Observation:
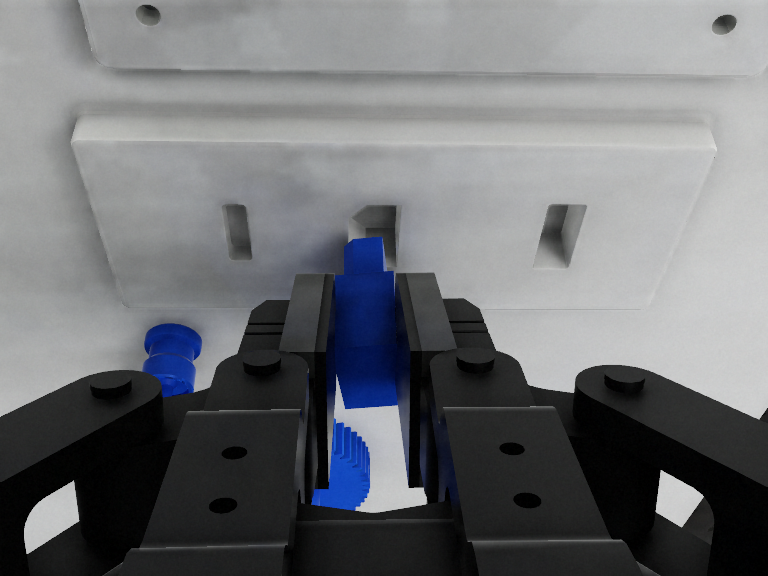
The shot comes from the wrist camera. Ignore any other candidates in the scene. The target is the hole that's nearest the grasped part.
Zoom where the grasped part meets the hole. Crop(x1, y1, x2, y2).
crop(210, 180, 480, 450)
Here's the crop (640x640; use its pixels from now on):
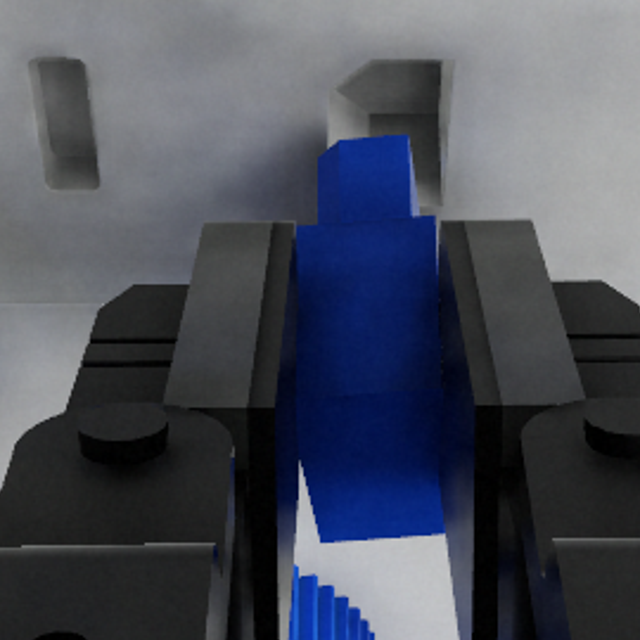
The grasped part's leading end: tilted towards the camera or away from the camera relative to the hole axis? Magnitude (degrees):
0 degrees
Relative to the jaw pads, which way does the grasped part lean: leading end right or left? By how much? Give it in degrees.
0 degrees
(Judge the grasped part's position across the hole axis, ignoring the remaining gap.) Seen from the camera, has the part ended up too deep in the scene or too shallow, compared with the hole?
Too deep
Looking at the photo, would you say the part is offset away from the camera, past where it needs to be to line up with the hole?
Yes
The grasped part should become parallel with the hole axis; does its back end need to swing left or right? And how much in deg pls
left, 1 degree
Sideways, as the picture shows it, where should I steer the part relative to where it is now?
Further right
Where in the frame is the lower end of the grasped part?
[372, 201]
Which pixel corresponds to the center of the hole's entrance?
[389, 137]
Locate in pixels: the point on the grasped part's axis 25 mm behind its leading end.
[378, 451]
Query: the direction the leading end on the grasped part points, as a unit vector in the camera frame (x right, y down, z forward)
[-0.03, -0.79, 0.61]
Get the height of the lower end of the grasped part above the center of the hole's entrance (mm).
4.0 mm
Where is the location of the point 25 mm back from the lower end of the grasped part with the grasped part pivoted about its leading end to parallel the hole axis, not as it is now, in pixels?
[374, 450]
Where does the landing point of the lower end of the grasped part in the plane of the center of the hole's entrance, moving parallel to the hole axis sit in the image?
[371, 165]
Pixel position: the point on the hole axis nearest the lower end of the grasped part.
[389, 173]
